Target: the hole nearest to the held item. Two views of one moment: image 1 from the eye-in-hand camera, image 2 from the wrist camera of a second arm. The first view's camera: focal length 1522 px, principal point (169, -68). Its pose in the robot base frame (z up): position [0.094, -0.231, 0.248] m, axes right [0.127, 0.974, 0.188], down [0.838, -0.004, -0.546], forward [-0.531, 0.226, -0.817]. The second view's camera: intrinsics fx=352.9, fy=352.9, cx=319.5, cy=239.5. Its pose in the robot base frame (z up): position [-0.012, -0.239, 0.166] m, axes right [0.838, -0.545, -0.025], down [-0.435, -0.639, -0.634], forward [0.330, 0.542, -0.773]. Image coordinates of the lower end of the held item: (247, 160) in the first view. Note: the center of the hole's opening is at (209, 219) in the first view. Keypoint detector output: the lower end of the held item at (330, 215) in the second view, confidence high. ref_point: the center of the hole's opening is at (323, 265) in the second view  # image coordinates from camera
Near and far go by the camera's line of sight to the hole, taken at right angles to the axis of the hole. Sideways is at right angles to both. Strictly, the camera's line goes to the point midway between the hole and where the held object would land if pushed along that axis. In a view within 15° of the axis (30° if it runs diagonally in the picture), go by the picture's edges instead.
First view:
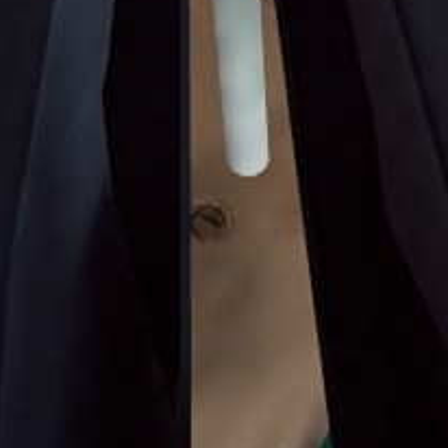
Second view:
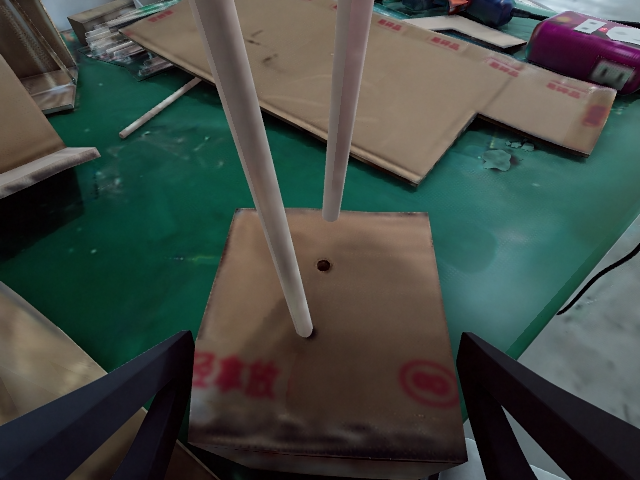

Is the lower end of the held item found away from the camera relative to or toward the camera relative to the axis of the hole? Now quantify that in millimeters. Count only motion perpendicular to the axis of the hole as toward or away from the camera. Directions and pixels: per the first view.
Toward, 2 mm

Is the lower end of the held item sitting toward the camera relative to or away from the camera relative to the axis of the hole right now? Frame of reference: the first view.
Toward

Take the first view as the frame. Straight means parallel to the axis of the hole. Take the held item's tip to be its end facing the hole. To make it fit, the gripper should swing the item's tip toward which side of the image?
Left
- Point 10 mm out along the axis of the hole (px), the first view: (226, 187)
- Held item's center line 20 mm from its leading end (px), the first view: (240, 65)
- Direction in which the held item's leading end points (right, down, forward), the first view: [0.08, 0.61, 0.79]
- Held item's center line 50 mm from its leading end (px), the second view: (349, 54)
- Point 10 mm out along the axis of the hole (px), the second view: (322, 246)
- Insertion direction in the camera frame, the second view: [0.03, 0.63, 0.77]
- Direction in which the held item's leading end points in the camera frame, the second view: [-0.03, 0.41, 0.91]
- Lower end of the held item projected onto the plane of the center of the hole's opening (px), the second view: (330, 263)
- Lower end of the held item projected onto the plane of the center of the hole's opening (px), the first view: (206, 237)
